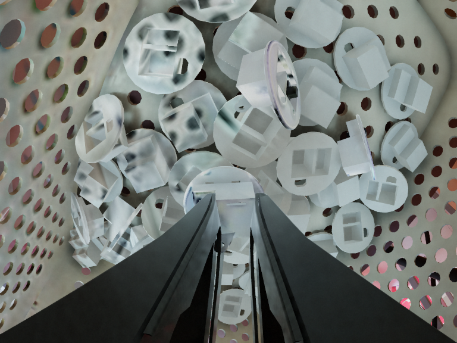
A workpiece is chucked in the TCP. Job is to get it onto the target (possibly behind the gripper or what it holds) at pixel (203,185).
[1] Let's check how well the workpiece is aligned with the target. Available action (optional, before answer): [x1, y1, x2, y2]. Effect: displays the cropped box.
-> [80, 90, 300, 310]
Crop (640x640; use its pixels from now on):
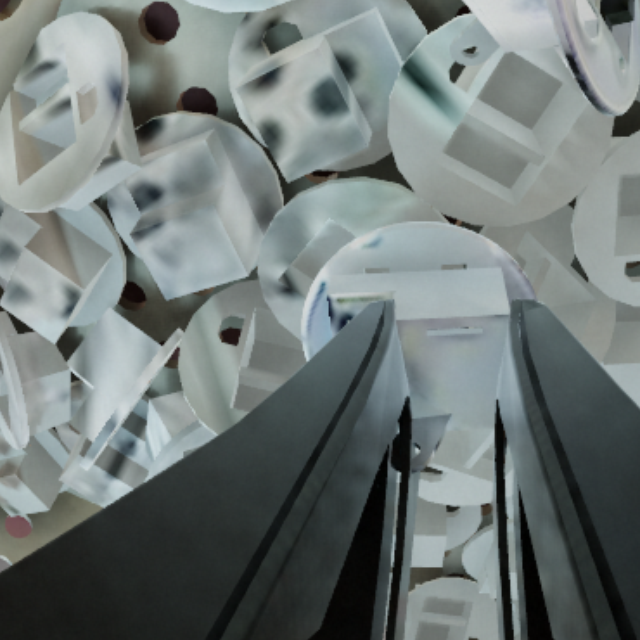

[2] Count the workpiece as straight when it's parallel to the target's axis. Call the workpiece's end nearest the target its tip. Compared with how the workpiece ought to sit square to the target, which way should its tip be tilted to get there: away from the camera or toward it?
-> Toward it

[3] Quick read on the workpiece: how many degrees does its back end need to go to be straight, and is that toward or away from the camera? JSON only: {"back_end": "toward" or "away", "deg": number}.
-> {"back_end": "away", "deg": 7.5}

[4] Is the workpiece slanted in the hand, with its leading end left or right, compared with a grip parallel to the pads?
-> Left

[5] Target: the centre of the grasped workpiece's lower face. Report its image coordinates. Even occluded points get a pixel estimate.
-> [421, 329]

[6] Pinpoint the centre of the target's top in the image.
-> [360, 277]

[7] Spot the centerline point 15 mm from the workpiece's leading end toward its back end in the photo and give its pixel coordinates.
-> [423, 388]

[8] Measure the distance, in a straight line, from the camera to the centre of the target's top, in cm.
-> 10.5 cm

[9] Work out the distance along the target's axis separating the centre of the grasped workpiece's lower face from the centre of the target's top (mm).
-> 14.2

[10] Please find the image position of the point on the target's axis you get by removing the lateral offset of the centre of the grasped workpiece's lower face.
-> [354, 329]

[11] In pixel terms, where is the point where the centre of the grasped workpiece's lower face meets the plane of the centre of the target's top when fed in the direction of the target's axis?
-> [419, 277]
